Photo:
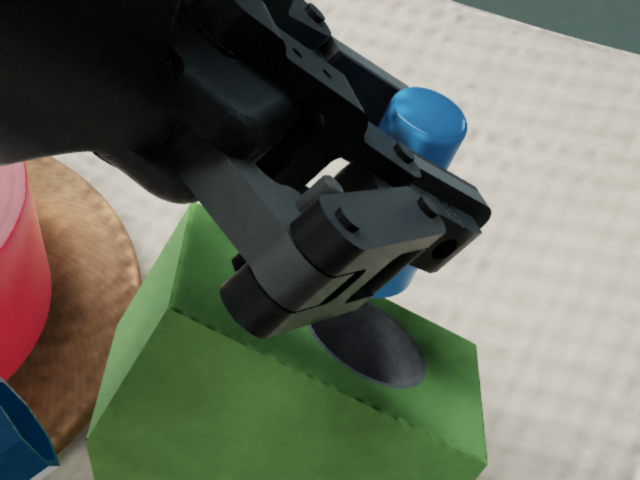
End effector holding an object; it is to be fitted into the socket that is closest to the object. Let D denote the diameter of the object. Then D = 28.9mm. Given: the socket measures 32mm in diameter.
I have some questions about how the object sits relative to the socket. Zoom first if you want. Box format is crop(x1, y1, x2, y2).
crop(130, 90, 520, 480)
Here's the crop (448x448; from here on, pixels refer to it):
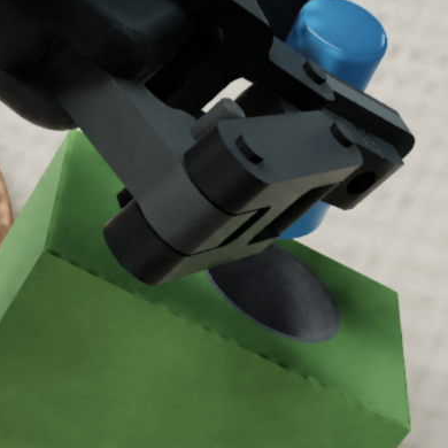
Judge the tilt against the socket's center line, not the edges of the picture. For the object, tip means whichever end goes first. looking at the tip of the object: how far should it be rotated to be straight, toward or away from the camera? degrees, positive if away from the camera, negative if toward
-14°
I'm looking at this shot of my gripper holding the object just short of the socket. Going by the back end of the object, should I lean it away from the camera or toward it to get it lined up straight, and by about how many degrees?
Away from the camera, 14°
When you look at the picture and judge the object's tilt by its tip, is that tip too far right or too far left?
The tip is too far right.
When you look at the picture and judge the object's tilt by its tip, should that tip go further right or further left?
The tip should go further left.
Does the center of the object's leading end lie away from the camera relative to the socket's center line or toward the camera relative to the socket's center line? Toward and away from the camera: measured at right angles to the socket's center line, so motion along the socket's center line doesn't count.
Away
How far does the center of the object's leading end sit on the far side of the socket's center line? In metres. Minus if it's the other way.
0.0088
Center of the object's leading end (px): [262, 189]
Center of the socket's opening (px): [269, 284]
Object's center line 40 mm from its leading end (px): [332, 51]
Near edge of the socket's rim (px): [249, 315]
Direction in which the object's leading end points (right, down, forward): [-0.33, 0.69, 0.64]
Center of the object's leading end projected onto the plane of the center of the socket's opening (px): [232, 234]
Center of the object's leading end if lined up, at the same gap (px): [301, 238]
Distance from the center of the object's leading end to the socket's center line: 0.0155 m
